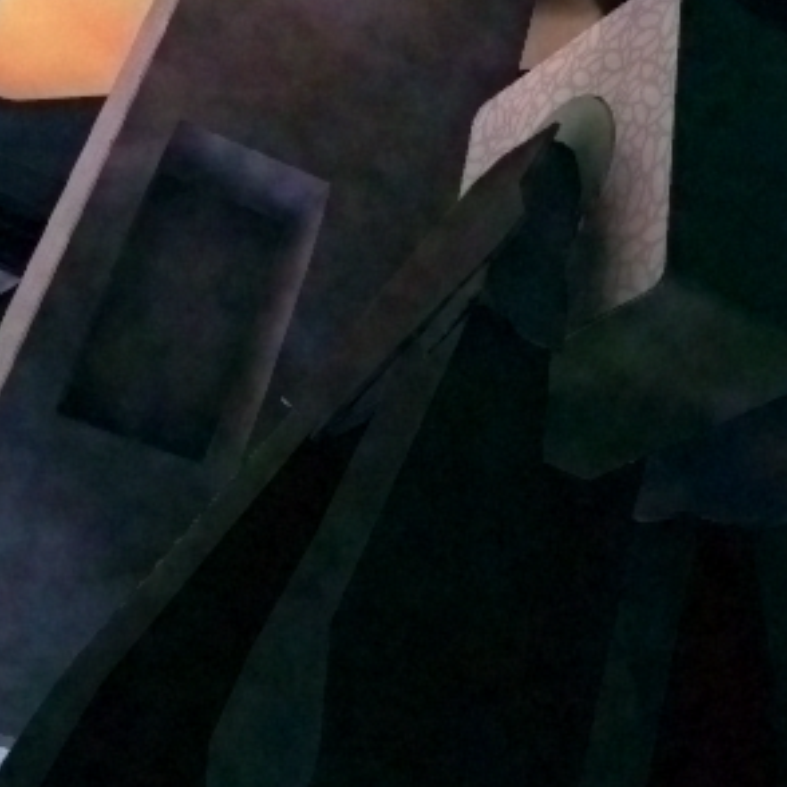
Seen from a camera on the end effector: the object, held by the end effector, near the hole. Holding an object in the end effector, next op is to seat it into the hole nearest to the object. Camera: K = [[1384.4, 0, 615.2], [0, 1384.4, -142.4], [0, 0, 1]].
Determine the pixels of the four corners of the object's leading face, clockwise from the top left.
(474, 110), (609, 184), (581, 485), (417, 414)
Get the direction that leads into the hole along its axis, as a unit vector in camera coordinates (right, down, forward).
[-0.53, 0.49, 0.69]
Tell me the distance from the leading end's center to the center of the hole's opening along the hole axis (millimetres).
36.7 mm
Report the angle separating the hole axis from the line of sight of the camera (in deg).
23°
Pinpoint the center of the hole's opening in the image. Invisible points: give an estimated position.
(205, 287)
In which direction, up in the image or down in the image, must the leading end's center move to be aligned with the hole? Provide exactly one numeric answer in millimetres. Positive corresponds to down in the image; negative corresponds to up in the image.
-5.5
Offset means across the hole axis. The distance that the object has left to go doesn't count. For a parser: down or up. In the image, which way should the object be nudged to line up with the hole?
up
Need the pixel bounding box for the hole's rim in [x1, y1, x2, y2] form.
[50, 117, 334, 476]
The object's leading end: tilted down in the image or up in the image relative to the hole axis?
Down
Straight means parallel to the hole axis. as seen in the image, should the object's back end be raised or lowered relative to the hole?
it should be lowered.
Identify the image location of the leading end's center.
(524, 286)
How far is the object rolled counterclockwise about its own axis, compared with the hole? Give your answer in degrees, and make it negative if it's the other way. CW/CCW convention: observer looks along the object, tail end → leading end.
1
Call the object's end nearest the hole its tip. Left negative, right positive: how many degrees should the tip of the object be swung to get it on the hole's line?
8°
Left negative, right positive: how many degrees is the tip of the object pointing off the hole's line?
-8°
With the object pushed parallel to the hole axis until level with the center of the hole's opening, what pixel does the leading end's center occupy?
(389, 363)
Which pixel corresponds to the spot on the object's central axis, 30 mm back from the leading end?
(705, 181)
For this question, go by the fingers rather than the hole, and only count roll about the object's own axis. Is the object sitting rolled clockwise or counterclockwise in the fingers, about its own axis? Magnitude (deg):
Counterclockwise, 1°
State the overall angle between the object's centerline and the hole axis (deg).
10°
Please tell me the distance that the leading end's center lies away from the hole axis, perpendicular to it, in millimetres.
26.1 mm
